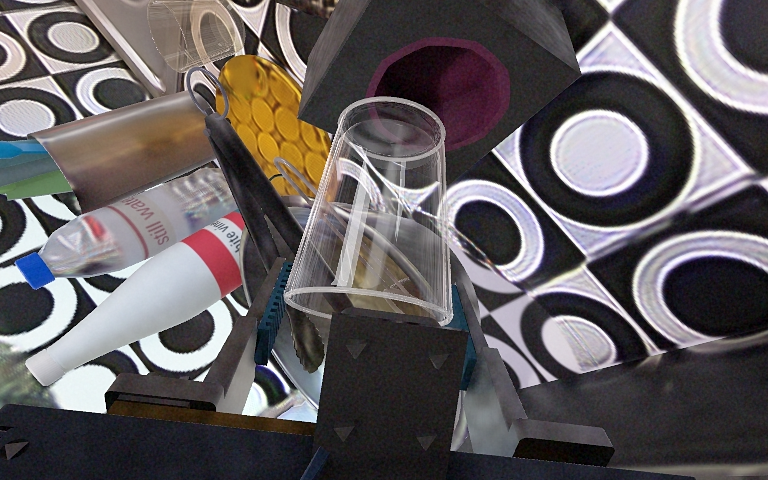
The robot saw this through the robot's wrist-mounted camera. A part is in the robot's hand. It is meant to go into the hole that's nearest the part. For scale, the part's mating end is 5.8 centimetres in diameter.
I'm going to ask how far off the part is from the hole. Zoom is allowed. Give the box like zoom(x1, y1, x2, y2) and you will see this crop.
zoom(250, 0, 620, 370)
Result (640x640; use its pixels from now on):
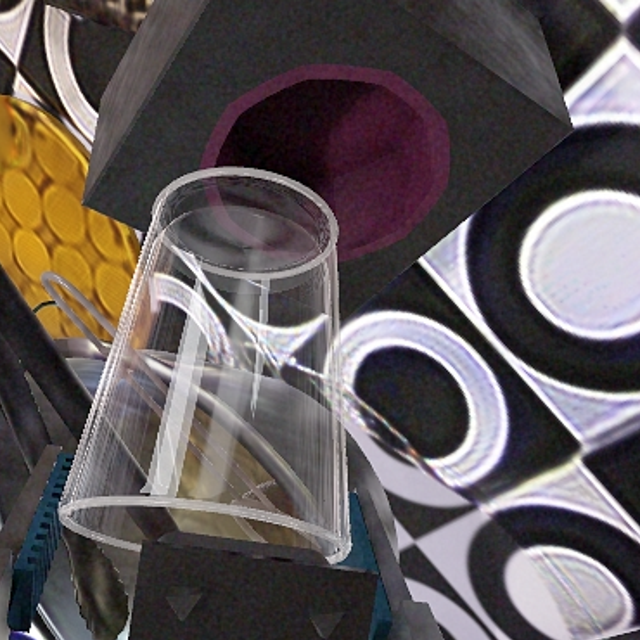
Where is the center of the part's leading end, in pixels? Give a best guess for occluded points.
(244, 226)
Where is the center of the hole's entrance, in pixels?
(324, 177)
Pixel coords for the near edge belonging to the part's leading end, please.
(236, 165)
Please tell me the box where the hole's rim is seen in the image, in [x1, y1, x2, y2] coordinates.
[216, 79, 434, 254]
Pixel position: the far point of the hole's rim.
(320, 255)
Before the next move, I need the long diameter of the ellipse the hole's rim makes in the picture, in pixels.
221
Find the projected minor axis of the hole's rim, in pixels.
173
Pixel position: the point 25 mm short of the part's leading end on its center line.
(234, 305)
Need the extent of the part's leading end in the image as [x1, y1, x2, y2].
[152, 165, 338, 275]
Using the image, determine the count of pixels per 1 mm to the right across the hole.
3.7
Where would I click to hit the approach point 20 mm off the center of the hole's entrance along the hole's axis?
(327, 230)
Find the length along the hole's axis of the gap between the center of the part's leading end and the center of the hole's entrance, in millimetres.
7
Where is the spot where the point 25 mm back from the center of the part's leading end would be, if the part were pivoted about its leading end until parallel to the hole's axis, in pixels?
(243, 294)
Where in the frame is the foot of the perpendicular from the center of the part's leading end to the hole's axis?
(325, 193)
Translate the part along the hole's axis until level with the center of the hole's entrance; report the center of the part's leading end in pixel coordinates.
(245, 210)
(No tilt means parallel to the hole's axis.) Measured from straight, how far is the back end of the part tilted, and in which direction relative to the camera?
12°, away from the camera
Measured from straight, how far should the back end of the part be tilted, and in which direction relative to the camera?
12°, toward the camera
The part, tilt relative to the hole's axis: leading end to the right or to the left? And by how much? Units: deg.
6 deg right
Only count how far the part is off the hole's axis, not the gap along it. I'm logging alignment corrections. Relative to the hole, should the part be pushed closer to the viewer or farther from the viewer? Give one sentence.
It should be pushed closer to the viewer.
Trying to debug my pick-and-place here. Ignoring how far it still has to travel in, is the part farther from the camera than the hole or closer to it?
Farther
